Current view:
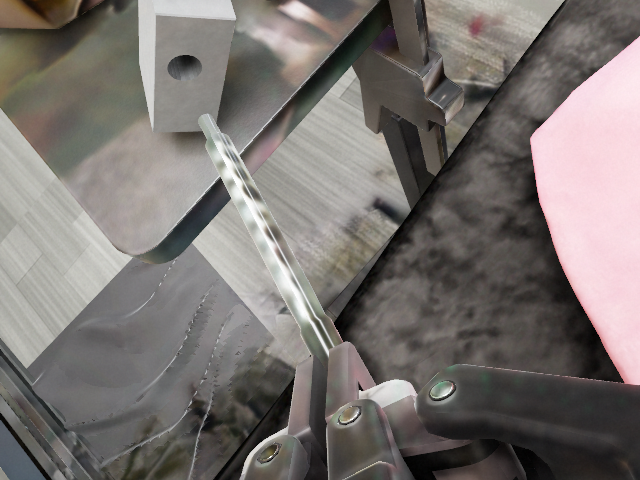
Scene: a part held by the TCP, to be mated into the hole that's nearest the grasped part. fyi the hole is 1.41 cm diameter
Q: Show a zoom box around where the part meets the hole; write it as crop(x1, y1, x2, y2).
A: crop(70, 20, 270, 220)
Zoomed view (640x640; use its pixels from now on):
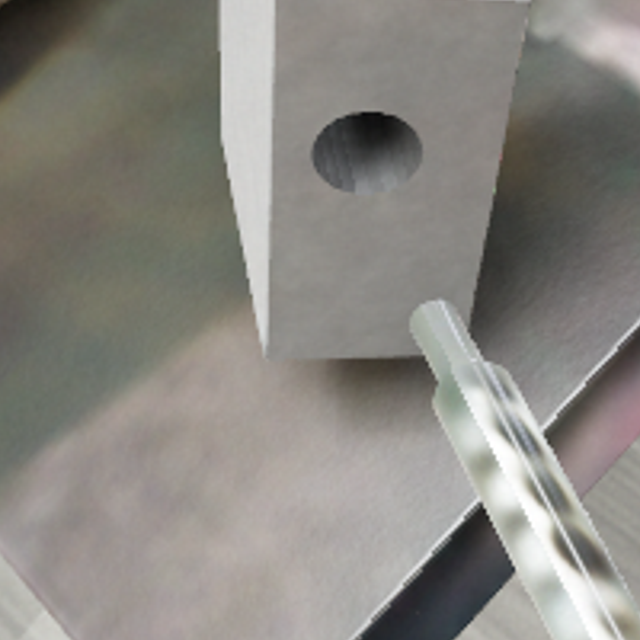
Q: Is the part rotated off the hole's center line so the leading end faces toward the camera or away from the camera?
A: away
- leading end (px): (432, 318)
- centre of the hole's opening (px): (367, 154)
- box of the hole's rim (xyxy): [311, 111, 422, 194]
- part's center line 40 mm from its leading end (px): (562, 563)
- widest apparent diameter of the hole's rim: 112 px
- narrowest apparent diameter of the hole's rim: 83 px
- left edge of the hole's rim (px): (312, 163)
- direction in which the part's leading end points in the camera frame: [-0.46, -0.79, 0.39]
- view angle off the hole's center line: 45°
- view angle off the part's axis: 48°
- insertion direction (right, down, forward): [-0.29, -0.88, 0.38]
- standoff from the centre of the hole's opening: 28.4 mm
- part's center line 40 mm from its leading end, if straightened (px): (501, 592)
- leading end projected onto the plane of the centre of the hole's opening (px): (390, 149)
